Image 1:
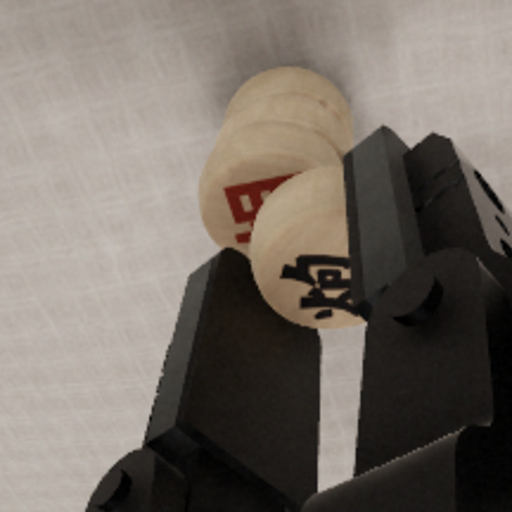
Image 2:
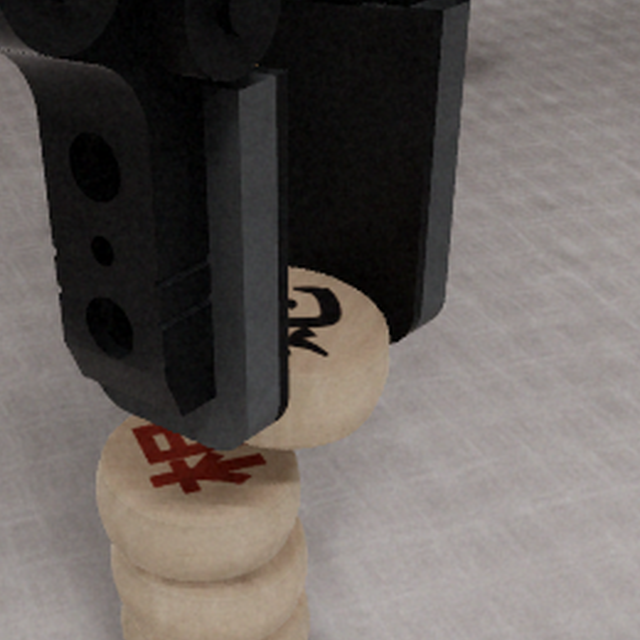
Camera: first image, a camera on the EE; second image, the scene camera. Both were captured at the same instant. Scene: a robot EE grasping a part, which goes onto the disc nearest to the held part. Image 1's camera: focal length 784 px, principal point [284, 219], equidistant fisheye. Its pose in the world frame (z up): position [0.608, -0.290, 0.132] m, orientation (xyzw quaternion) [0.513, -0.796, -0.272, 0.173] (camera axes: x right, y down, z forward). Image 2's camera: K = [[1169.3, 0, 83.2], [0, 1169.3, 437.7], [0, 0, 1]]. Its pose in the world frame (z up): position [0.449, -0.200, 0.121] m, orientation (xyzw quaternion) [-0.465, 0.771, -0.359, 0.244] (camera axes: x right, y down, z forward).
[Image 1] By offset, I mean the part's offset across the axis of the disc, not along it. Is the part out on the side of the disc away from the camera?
No

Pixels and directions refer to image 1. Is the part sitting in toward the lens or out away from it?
in

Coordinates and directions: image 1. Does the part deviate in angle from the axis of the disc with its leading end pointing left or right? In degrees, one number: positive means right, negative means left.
-4

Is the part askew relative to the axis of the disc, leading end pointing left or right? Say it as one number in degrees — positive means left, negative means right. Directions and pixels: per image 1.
4
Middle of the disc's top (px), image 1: [272, 215]
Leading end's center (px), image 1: [330, 226]
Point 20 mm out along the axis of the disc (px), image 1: [270, 303]
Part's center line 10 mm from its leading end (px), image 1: [339, 271]
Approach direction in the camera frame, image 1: [0.00, -0.61, 0.79]
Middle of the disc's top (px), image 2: [198, 452]
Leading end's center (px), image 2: [272, 392]
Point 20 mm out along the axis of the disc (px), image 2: [201, 308]
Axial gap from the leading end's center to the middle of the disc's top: 6.3 mm
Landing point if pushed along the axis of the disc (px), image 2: [269, 434]
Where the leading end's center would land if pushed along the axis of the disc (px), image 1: [329, 201]
